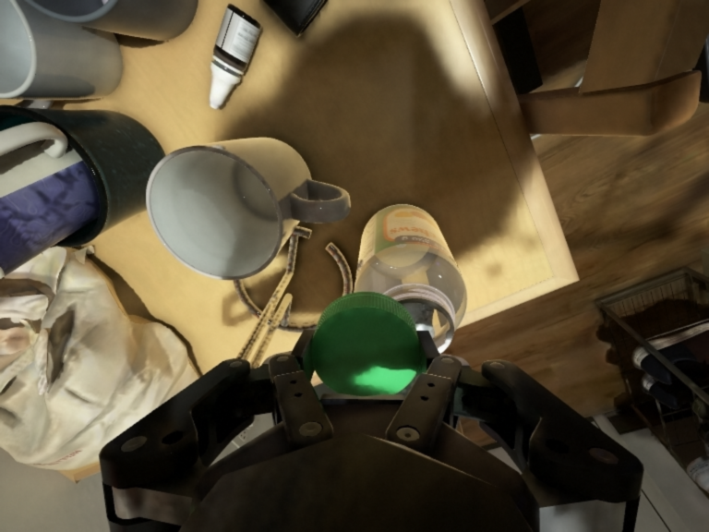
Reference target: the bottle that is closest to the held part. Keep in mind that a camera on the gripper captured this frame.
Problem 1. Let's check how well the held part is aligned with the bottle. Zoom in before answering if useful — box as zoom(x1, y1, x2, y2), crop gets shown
zoom(230, 160, 510, 440)
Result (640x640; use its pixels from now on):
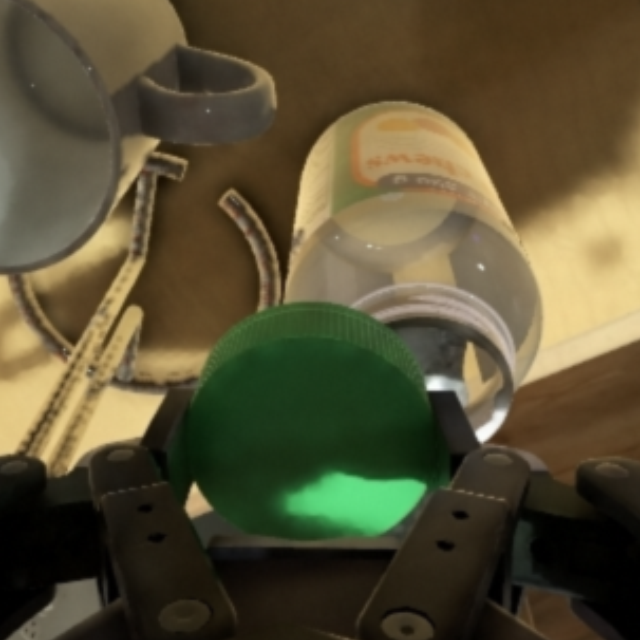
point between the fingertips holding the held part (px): [310, 421]
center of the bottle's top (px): [420, 393]
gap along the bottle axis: 11 mm
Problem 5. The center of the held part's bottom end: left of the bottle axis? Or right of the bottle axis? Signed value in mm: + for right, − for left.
-28
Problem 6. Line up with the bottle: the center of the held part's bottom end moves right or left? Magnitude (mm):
right, 28 mm
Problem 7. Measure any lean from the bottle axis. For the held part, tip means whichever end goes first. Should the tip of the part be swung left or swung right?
It should be swung right.
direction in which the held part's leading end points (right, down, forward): [0.06, -0.33, 0.94]
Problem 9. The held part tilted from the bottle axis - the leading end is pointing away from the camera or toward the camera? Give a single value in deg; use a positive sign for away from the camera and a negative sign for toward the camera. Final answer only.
7
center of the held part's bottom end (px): [311, 406]
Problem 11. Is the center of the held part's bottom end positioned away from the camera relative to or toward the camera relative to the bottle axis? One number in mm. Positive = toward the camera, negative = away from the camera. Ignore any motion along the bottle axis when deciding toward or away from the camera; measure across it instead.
5
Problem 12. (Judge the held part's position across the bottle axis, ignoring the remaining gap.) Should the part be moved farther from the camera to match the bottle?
Yes
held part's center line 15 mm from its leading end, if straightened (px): [308, 447]
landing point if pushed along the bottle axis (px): [313, 380]
